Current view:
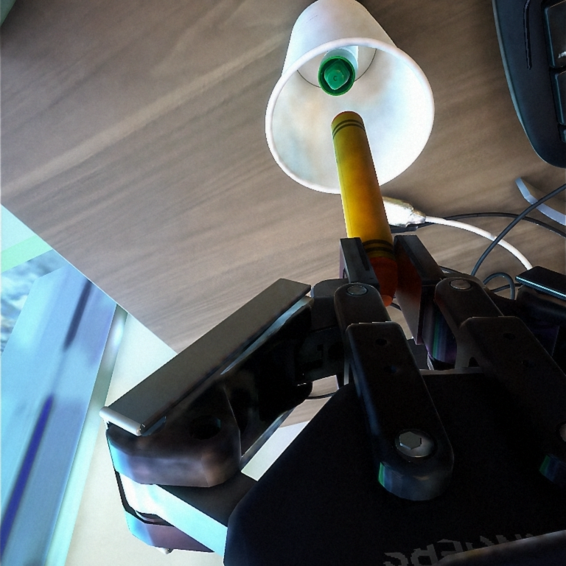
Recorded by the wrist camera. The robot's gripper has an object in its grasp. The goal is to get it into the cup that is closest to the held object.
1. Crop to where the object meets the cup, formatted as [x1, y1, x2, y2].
[170, 0, 490, 320]
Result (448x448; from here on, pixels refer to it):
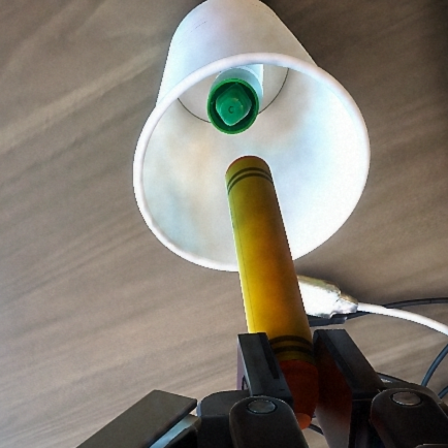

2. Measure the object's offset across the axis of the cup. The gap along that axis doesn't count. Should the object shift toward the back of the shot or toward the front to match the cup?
Toward the back

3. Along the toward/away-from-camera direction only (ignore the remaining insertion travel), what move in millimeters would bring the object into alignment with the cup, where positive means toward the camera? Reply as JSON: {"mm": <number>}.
{"mm": -11.7}

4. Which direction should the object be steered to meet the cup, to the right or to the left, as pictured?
It should be steered to the right.

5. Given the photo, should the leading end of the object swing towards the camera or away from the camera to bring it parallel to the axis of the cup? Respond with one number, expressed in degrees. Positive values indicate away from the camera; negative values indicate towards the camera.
-1
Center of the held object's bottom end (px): [247, 175]
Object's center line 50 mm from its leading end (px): [264, 261]
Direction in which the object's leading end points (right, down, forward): [-0.01, -0.73, 0.68]
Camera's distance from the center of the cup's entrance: 27.4 cm
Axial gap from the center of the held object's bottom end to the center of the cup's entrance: 18.0 mm
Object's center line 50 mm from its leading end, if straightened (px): [264, 263]
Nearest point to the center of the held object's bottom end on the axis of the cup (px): [254, 203]
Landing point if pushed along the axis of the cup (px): [242, 149]
